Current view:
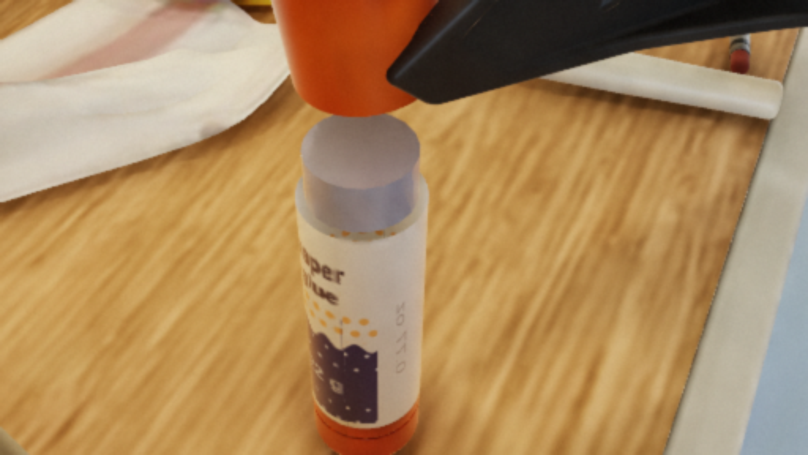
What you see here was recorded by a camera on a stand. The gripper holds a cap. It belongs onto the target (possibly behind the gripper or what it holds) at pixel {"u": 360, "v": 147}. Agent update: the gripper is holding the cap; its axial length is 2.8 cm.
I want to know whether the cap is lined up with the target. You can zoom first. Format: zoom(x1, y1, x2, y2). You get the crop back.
zoom(190, 0, 500, 310)
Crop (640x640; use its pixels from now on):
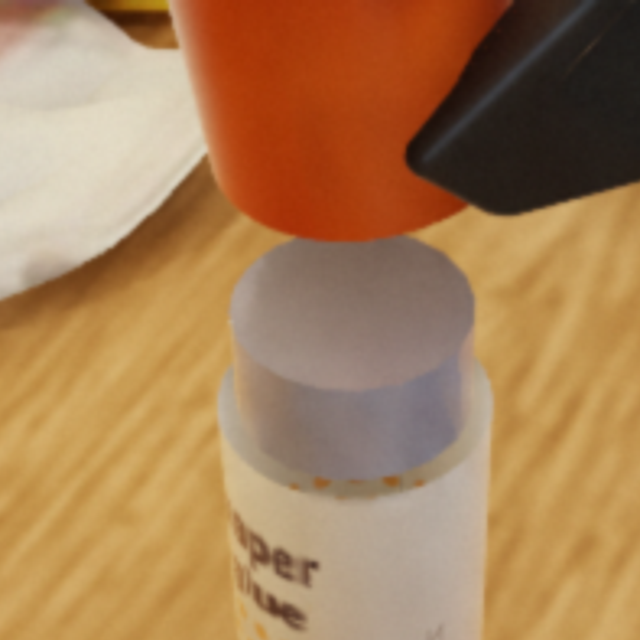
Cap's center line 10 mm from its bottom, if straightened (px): (368, 29)
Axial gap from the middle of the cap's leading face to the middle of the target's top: 18 mm
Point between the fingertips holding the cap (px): (373, 83)
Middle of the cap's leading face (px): (370, 132)
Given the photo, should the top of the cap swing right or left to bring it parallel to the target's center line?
Right
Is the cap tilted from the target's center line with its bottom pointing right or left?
Right
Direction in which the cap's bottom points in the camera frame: [0.13, 0.65, 0.75]
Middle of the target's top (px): (352, 305)
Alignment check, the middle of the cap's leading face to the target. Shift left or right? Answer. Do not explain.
Left
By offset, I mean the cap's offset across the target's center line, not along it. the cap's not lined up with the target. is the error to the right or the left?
to the right
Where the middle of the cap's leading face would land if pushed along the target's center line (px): (373, 298)
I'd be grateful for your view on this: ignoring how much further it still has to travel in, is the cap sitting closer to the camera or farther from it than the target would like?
farther
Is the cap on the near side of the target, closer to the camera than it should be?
No
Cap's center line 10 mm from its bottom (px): (350, 34)
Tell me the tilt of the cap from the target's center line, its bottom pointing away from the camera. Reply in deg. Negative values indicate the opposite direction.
3
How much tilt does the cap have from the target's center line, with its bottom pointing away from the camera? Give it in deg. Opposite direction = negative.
3
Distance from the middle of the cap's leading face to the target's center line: 2 mm
